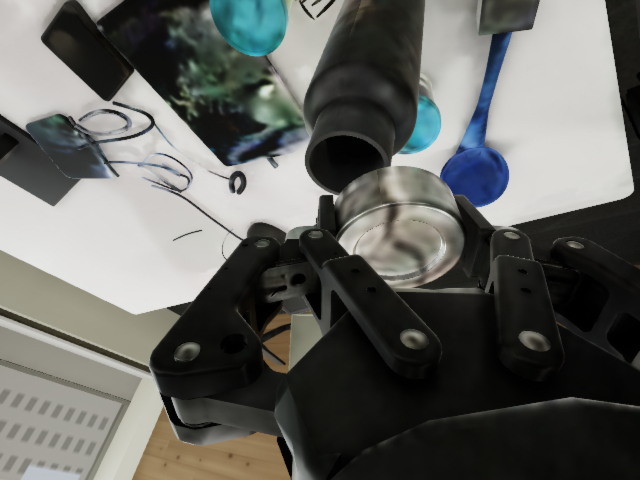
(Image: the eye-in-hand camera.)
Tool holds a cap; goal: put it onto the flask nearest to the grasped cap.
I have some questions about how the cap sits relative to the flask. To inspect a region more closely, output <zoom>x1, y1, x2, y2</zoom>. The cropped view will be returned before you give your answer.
<zoom>240, 60, 580, 400</zoom>
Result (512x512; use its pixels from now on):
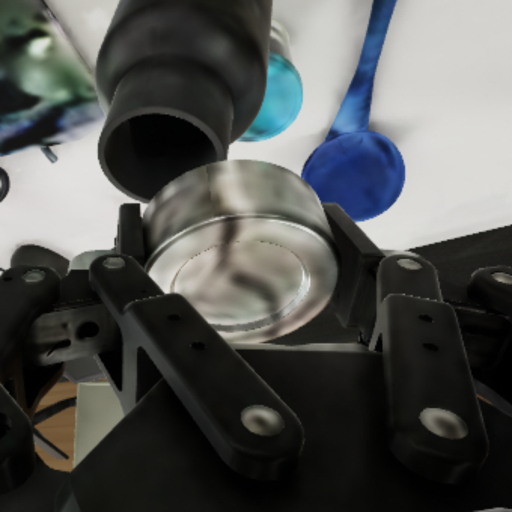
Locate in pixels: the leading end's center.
(228, 234)
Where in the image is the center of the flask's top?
(160, 162)
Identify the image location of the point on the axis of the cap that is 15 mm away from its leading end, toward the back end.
(234, 269)
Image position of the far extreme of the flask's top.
(156, 207)
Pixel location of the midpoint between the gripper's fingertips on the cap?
(222, 226)
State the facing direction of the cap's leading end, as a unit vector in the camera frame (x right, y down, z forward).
[0.01, -0.73, 0.69]
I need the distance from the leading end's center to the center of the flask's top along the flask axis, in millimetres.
36.6
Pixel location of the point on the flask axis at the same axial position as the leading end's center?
(142, 236)
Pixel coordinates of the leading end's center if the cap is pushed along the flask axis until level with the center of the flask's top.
(236, 155)
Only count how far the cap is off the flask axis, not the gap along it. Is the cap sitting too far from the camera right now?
No
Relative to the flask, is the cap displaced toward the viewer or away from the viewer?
Toward the viewer
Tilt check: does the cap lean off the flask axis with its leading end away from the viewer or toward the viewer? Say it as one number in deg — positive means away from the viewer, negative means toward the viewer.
7.8
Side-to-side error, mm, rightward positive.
26.5 mm
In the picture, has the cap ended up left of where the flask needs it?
No
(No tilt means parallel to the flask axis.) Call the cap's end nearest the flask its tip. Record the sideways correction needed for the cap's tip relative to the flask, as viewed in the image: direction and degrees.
Right, 10.6°
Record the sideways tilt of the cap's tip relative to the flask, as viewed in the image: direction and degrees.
Left, 10.6°
